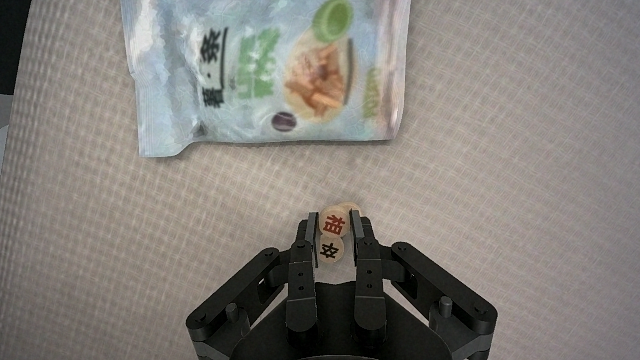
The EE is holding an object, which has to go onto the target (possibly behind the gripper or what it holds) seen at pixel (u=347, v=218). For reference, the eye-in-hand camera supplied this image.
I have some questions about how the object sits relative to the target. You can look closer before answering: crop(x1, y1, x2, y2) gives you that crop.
crop(290, 170, 390, 270)
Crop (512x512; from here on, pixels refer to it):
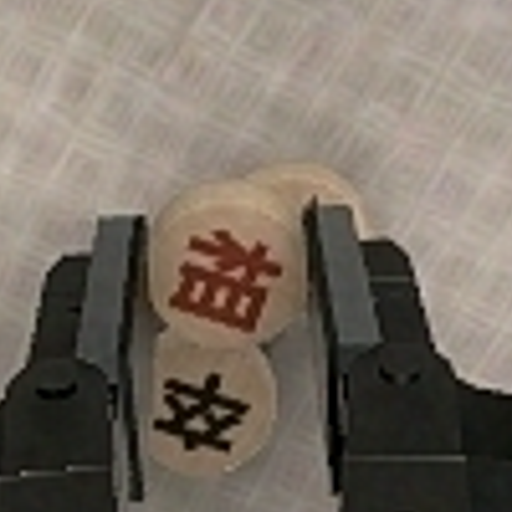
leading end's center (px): (227, 248)
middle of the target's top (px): (296, 248)
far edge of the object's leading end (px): (236, 320)
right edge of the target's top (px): (370, 240)
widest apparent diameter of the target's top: 148 px
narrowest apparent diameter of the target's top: 139 px
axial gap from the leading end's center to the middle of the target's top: 10.0 mm
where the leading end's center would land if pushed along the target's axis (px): (225, 227)
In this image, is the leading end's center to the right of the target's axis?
no
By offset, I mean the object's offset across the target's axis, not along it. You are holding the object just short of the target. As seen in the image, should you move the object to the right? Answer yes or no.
Yes
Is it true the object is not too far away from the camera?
Yes
